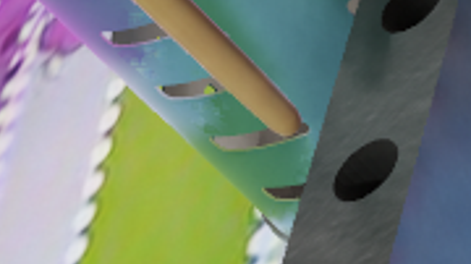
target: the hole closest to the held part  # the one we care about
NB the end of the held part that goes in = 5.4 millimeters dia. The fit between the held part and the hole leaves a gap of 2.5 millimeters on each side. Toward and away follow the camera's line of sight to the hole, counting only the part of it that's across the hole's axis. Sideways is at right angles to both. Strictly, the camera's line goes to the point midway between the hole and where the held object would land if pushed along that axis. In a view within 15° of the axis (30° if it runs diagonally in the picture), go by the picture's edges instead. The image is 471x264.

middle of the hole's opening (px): [365, 170]
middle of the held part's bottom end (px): [295, 129]
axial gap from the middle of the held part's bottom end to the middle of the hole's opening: 11.3 mm
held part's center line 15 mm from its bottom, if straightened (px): [225, 57]
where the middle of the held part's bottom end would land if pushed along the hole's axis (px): [345, 181]
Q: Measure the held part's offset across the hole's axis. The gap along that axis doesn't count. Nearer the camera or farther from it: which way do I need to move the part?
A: Nearer the camera.
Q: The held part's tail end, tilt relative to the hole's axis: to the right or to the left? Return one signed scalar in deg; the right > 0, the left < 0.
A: -1
